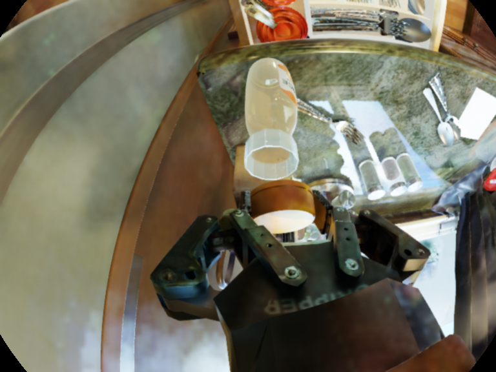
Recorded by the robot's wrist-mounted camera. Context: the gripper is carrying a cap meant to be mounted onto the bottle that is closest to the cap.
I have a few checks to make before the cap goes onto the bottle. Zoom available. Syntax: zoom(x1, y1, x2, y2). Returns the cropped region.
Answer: zoom(220, 120, 330, 230)
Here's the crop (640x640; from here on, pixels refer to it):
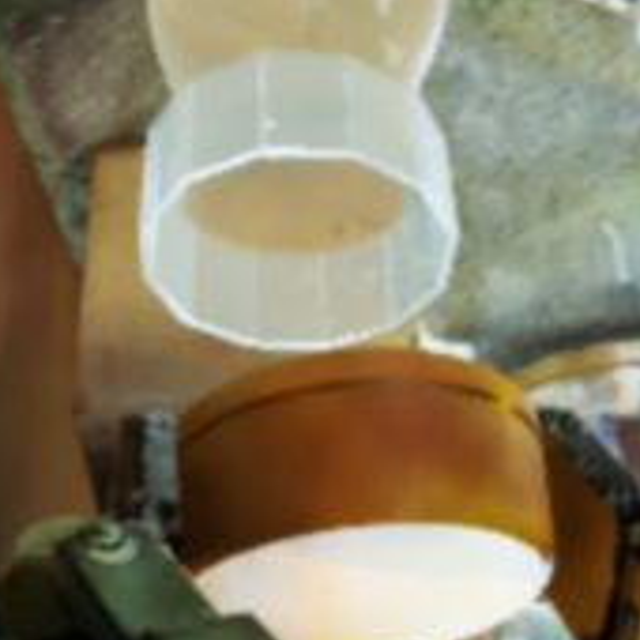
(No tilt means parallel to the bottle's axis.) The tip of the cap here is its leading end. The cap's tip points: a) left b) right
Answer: a
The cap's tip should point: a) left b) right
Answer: b
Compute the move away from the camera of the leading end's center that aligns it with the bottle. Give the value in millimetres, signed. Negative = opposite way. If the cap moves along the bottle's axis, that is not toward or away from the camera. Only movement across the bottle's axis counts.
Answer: -10.2
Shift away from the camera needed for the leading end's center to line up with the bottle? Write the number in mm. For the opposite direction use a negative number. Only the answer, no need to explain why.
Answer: -10.2
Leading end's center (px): (350, 448)
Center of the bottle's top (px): (297, 259)
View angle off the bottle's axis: 51°
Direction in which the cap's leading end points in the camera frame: [-0.01, -0.84, 0.54]
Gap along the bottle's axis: 26.7 mm
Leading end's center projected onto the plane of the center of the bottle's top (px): (342, 299)
